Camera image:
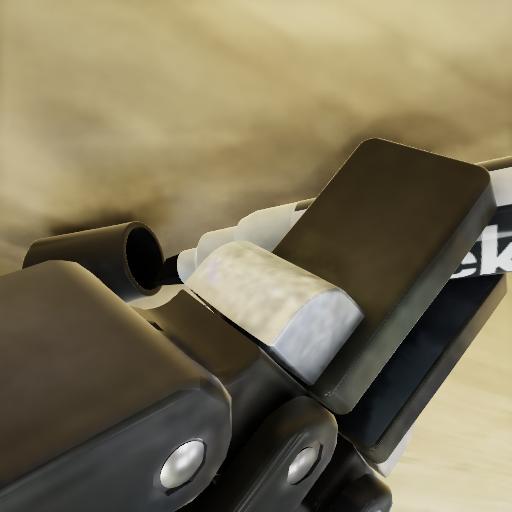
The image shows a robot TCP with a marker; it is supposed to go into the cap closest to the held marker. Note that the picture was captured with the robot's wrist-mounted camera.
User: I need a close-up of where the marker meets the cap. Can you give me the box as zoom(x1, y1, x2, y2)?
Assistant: zoom(80, 190, 280, 390)
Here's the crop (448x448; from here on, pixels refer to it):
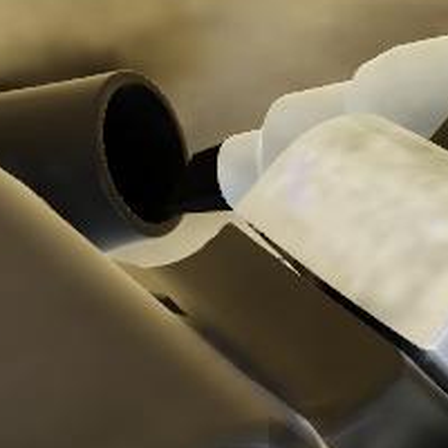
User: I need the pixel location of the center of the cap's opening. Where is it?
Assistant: (146, 153)
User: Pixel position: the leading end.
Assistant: (171, 195)
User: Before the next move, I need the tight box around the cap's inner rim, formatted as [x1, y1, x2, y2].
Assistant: [103, 82, 185, 224]
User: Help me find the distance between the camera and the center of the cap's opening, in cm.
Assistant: 11.4 cm
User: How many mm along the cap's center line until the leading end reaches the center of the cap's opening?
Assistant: 2.8 mm
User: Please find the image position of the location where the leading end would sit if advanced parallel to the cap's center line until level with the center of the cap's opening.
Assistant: (144, 201)
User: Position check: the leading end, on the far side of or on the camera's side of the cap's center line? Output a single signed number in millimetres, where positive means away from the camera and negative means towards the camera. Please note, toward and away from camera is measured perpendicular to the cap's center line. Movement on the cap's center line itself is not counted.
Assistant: -2.1
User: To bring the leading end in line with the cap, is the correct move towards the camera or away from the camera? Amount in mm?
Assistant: 2.1 mm away
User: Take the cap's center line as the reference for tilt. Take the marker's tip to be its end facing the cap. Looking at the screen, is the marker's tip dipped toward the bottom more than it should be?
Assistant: No
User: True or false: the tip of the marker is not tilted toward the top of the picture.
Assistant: False
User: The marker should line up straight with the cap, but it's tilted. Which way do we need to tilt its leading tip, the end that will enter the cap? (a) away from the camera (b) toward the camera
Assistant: b
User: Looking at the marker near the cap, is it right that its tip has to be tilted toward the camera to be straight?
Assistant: Yes
